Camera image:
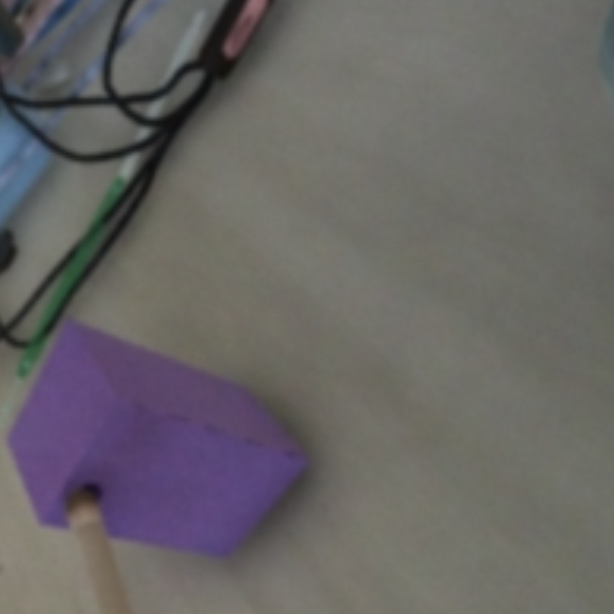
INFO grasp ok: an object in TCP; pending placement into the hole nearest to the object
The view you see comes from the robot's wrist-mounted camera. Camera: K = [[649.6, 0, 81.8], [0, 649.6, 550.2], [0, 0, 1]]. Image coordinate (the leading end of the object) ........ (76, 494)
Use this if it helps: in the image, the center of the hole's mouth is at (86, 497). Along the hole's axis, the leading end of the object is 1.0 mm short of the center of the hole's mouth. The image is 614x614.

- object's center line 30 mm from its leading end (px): (106, 582)
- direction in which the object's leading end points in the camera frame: [-0.26, -0.81, 0.53]
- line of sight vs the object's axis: 53°
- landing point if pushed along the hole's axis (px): (75, 492)
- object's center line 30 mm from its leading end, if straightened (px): (112, 570)
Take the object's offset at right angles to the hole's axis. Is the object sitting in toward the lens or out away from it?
in
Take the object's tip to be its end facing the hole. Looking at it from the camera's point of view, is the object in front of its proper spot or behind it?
front
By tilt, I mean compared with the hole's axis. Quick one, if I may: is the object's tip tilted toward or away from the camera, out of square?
Toward
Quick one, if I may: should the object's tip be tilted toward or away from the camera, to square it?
Away
